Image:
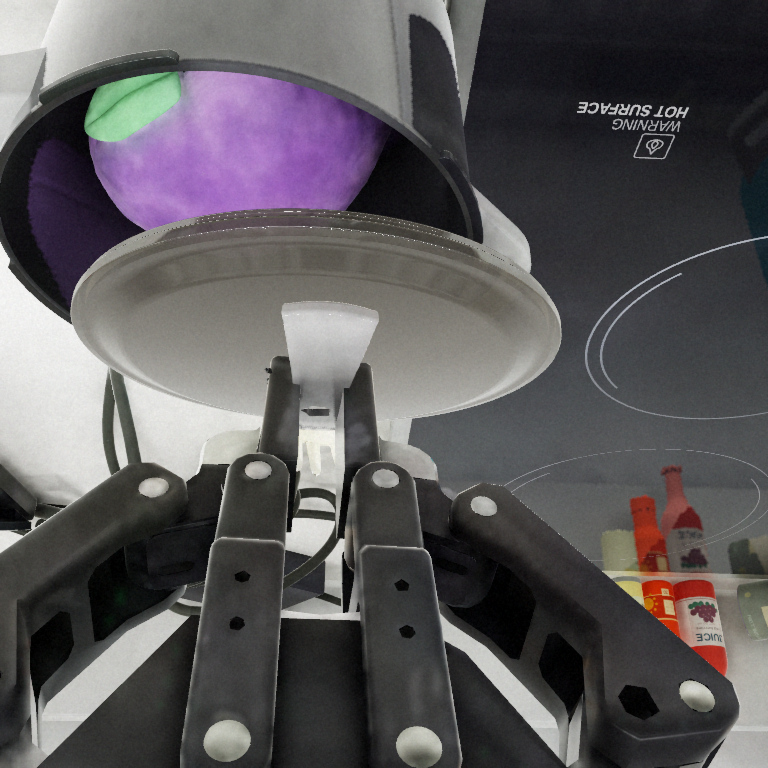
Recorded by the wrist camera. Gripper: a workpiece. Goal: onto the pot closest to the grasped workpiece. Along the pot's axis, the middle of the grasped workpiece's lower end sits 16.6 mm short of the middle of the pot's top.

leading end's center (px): [320, 330]
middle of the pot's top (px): [240, 255]
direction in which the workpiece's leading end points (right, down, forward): [0.02, -0.94, 0.35]
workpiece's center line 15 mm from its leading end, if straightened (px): [317, 384]

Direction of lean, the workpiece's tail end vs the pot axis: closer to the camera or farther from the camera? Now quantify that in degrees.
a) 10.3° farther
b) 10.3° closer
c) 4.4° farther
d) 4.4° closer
a

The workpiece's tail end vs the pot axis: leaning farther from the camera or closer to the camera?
farther

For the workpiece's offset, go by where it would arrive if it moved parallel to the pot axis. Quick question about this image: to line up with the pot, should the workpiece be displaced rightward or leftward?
It should be displaced leftward.

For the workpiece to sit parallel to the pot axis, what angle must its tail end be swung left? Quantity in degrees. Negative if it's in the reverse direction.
0.7

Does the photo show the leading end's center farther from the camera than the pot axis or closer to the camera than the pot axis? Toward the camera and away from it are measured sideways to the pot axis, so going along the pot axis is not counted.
farther
